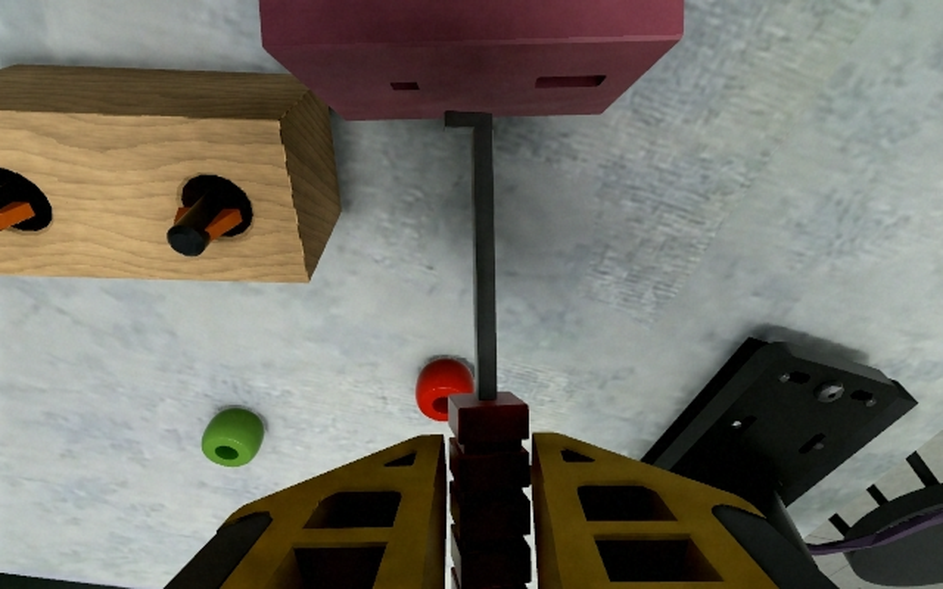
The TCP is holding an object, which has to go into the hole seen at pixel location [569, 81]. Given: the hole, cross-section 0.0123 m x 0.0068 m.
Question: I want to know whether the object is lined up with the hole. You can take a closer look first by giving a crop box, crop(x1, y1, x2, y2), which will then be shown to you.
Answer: crop(80, 0, 630, 550)
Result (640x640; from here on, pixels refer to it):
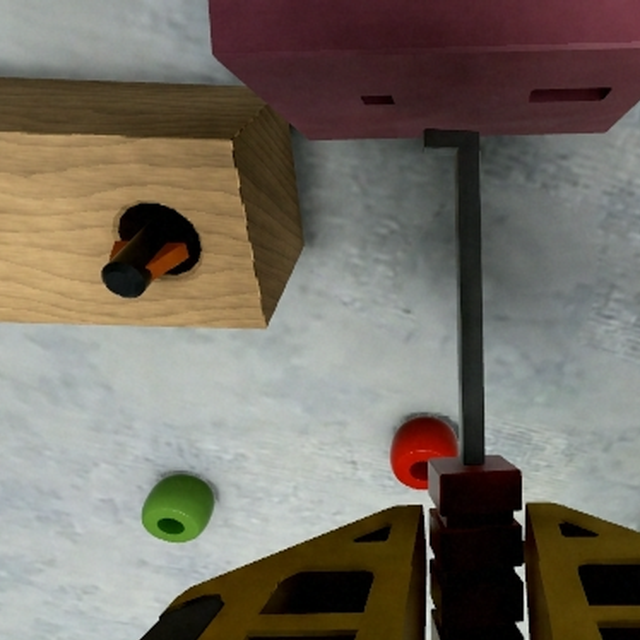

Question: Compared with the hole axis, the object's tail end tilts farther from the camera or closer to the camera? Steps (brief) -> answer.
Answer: If it were straight, the object would be seen about 77° from end-on
It's seen about 70° from end-on
Its tail end leans 77 - 70 = 7° closer to the camera, so its leading end points farther from the camera
So: Closer

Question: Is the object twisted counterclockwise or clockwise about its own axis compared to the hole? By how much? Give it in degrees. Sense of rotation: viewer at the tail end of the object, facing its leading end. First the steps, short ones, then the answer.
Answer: Across its leading end, its midline runs from (422, 131) to (477, 134)
Matched to the hole, that would run from (422, 133) to (478, 132)
So it's rolled about 11° clockwise
So: 11° clockwise

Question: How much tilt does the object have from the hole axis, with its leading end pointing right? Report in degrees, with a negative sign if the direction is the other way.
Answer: 0

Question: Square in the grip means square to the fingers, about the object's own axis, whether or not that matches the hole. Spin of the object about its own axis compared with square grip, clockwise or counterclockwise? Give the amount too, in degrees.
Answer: 12° clockwise

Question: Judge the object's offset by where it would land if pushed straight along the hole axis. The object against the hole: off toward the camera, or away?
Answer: toward the camera

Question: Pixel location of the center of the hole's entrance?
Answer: (568, 95)

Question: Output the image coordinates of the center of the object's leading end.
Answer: (450, 132)

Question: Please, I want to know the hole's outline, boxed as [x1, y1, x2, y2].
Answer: [526, 87, 613, 102]

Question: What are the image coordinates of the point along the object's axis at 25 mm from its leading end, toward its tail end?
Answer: (453, 298)

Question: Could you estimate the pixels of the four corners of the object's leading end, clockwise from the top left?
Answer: (423, 127), (480, 130), (475, 137), (421, 134)

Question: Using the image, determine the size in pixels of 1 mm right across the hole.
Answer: 6.5

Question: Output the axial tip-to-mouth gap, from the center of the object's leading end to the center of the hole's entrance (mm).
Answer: 6.3

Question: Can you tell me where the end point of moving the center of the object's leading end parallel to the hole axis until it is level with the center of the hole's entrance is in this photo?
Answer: (449, 89)
